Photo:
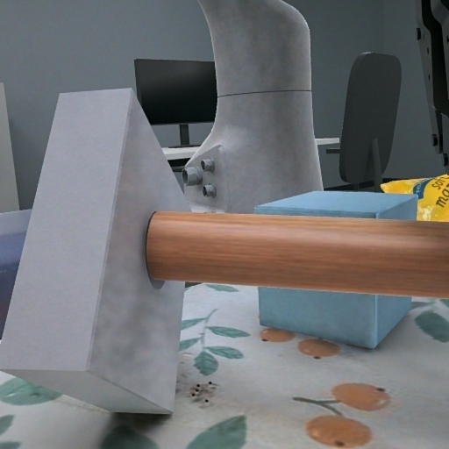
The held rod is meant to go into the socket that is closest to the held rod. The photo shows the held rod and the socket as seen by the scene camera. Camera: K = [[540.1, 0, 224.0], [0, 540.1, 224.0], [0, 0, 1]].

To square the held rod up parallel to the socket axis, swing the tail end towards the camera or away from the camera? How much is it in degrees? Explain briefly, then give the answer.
If it were straight, the held rod would be seen about 73° from end-on
It's seen about 73° from end-on
Its tail end leans 73 - 73 = 0°
Answer: 0°
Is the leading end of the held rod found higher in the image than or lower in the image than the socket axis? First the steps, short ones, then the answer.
Leading end at (156, 245), socket at (158, 250)
Gap along the axis ≈ 1.1 mm
Pushed straight in, it lands at (153, 245)
Its miss has a component of 5.2 px up in the image
Scale that way ≈ 2.65 px/mm
Offset = 5.2 / 2.65 = 2.0 mm
Answer: Higher
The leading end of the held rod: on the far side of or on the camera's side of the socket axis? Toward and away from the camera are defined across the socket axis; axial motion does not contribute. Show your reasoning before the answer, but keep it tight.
Leading end at (156, 245), socket at (158, 250)
Gap along the axis ≈ 1.1 mm
Pushed straight in, it lands at (153, 245)
Its miss has a component of 4.3 px towards the camera
Scale that way ≈ 0.8 px/mm
Offset = 4.3 / 0.8 = 5.4 mm
Answer: Camera's side
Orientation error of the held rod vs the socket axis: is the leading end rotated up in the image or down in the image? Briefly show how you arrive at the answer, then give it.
Leading end at (156, 245)
50 mm back along its center line: (291, 252)
If it were straight, that would be at (291, 242)
The difference has a component of 10.3 px down in the image
At about 2.81 px/mm, that's 10.3 / 2.81 = 3.7 mm
Its tail end leans asin(3.7 / 50) = 4° that way, so its leading end points up in the image
Answer: Up
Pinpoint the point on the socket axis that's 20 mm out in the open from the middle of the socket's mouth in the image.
(209, 249)
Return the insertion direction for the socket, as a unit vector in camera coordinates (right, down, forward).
[-0.98, 0.03, 0.18]
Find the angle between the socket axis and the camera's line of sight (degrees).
73°
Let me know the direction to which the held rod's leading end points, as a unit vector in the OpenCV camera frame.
[-0.98, -0.05, 0.17]
